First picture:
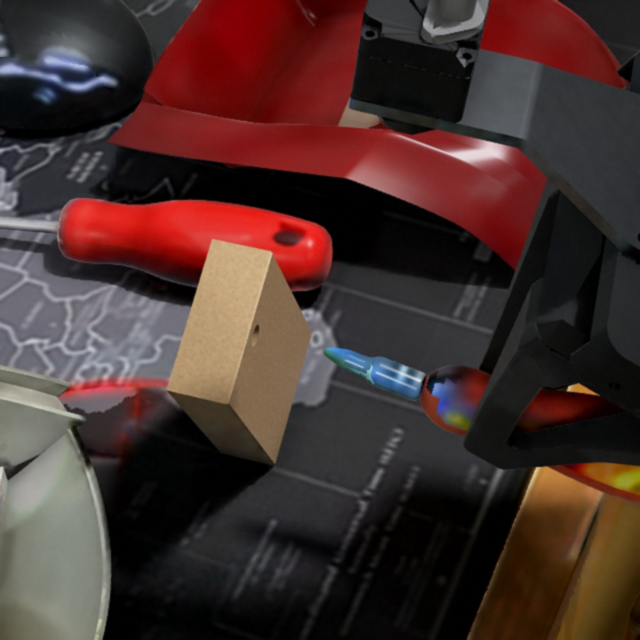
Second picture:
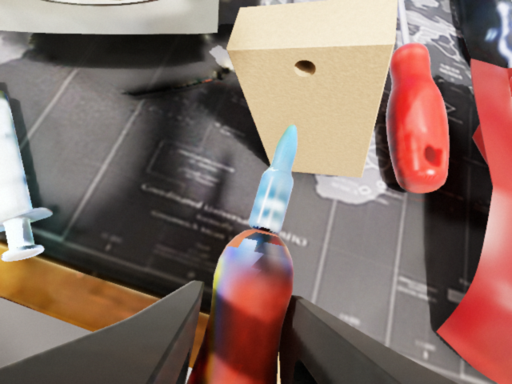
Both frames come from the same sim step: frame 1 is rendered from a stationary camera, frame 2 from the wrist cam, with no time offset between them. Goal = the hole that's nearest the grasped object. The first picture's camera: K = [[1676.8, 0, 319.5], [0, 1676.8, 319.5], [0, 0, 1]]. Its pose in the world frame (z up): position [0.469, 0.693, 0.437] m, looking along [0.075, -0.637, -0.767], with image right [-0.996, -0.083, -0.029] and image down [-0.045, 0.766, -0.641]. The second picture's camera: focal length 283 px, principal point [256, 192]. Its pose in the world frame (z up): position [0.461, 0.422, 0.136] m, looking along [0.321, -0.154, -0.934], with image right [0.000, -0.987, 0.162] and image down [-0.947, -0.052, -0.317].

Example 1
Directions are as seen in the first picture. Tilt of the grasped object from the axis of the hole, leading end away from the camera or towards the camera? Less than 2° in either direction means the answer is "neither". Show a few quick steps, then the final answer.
If it were straight, the grasped object would be seen about 78° from end-on
It's seen about 86° from end-on
Its tail end leans 86 - 78 = 8° away from the camera, so its leading end points towards the camera
Answer: Towards

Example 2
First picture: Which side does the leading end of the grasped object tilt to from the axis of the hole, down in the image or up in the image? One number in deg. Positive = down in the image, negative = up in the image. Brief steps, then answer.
Leading end at [323, 351]
50 mm back along its center line: [495, 406]
If it were straight, that would be at [499, 390]
The difference has a component of 16.5 px down in the image
At about 3.64 px/mm, that's 16.5 / 3.64 = 4.5 mm
Its tail end leans asin(4.5 / 50) = 5° that way, so its leading end points up in the image
Answer: -5

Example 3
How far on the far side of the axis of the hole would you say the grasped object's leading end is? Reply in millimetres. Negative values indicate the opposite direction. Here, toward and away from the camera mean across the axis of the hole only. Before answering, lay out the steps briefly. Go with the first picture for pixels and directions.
The first picture: leading end at [323, 351], hole at [255, 335]
The second picture: leading end at [292, 125], hole at [304, 68]
Let g be the gap along the axis, d the offset away from the first picture's camera, and s the offset downward in the first picture
s ≈ 0.0 mm
In the first picture it looks 19.6 mm out along the axis: 0.97 g + 0.25 d = 19.6
In the second picture it looks -0.2 mm across the axis (right is positive): 0.46 d - 0.89 s = -0.2
Solving: g = 20.3 mm, d = -0.4 mm
Answer: -0.4
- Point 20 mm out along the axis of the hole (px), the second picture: [293, 125]
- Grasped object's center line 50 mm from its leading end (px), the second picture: [249, 318]
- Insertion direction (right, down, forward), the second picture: [0.21, -0.91, 0.35]
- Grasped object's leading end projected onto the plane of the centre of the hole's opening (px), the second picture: [304, 67]
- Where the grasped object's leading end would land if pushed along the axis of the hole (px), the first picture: [255, 335]

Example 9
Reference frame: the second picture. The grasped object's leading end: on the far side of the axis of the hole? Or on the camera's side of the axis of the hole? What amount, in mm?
Camera's side, 0.3 mm

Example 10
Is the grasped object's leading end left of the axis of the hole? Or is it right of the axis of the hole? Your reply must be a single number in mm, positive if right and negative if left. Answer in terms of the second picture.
-0.2
